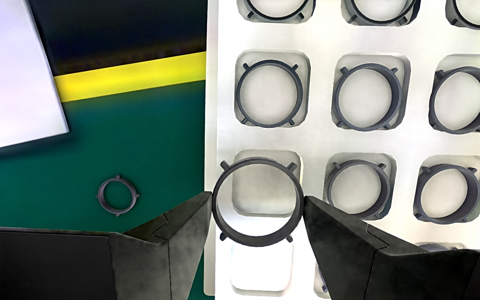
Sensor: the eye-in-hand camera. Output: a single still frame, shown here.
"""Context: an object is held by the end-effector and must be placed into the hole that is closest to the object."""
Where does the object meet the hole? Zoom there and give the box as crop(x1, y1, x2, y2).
crop(140, 90, 330, 280)
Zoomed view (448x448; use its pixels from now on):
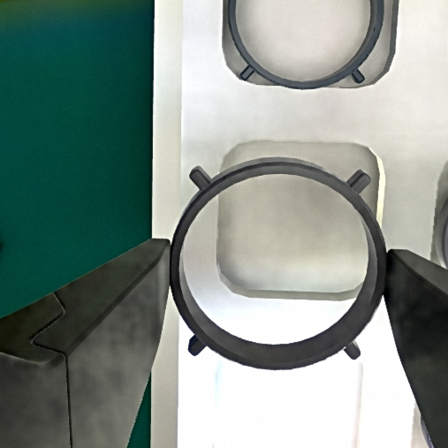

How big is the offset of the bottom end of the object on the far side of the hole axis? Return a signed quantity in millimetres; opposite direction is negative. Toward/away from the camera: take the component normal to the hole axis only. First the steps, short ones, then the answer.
Leading end at (275, 257), hole at (299, 221)
Gap along the axis ≈ 46.9 mm
Pushed straight in, it lands at (265, 201)
Its miss has a component of 28.3 px to the near side
Scale that way ≈ 3.06 px/mm
Offset = 28.3 / 3.06 = 9.2 mm
Final answer: -9.2

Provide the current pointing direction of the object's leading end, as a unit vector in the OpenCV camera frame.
[0.00, -0.14, 0.99]

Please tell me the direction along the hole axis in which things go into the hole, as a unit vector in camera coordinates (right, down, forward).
[0.01, -0.15, 0.99]

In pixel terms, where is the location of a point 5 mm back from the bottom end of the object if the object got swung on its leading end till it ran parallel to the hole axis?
(277, 266)

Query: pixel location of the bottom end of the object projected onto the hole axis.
(323, 285)
